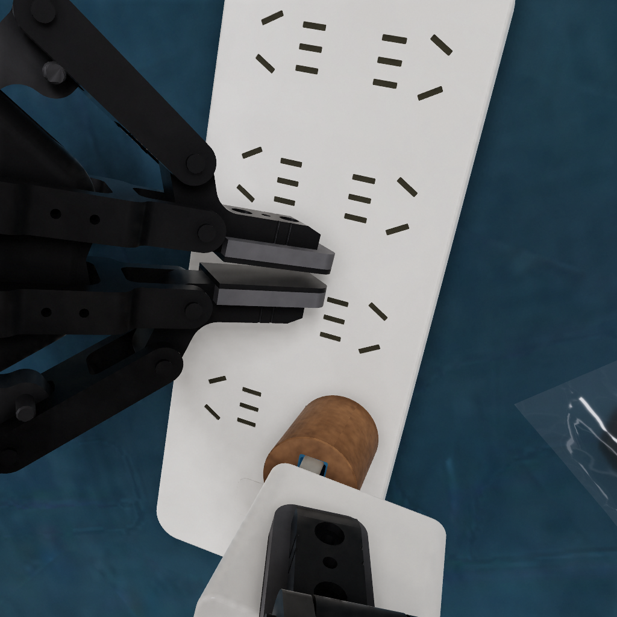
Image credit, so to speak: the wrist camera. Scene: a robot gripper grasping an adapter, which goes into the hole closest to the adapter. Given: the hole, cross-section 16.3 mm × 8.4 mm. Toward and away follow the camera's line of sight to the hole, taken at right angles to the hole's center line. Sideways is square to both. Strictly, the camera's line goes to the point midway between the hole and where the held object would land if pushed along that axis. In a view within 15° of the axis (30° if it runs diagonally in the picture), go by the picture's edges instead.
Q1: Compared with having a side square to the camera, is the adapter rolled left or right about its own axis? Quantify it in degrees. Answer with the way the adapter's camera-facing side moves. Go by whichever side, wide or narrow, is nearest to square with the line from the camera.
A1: 6° left
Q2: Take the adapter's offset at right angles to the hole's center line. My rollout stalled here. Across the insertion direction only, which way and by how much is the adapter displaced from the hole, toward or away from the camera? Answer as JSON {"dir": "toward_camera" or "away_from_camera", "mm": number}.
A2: {"dir": "toward_camera", "mm": 4.4}
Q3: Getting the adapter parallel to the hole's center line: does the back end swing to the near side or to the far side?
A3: near side
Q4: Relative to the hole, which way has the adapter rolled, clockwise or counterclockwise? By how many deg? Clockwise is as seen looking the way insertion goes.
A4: 4° clockwise
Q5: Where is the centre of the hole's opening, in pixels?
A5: (308, 483)
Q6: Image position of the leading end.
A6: (309, 476)
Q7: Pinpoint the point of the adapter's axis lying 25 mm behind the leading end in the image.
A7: (285, 528)
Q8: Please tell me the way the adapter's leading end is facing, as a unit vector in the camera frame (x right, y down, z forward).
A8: [0.26, -0.31, 0.91]
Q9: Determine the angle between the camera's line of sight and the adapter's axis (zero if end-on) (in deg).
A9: 37
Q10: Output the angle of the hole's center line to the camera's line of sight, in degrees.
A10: 34
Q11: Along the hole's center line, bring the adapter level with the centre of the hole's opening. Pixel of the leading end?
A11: (312, 471)
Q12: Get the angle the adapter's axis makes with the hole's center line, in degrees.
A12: 5
